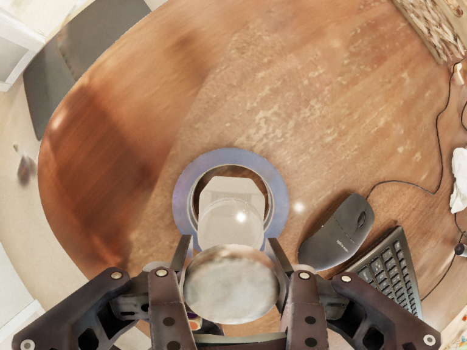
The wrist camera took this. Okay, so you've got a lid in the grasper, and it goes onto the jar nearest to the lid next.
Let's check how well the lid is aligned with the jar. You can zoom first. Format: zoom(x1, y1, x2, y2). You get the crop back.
zoom(130, 160, 320, 350)
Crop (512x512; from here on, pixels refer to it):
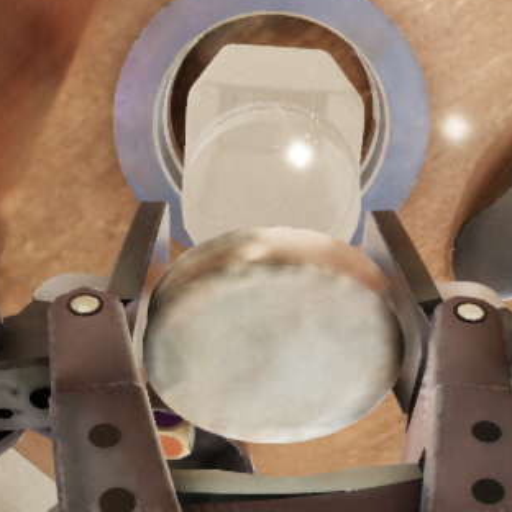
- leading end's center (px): (272, 328)
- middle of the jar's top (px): (270, 207)
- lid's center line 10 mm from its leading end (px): (272, 366)
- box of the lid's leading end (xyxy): [149, 224, 396, 407]
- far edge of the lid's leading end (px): (271, 408)
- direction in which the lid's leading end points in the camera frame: [-0.02, -0.20, 0.98]
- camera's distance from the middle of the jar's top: 11.5 cm
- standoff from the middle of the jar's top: 18.9 mm
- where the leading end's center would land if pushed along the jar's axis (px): (272, 278)
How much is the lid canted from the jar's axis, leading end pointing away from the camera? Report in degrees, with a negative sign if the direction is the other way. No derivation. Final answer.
-6
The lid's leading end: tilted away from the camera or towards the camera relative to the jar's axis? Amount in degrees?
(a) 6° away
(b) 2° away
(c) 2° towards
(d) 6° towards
d
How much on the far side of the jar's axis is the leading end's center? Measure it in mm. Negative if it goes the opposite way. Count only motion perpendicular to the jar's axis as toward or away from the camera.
16.6
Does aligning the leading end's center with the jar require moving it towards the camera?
yes
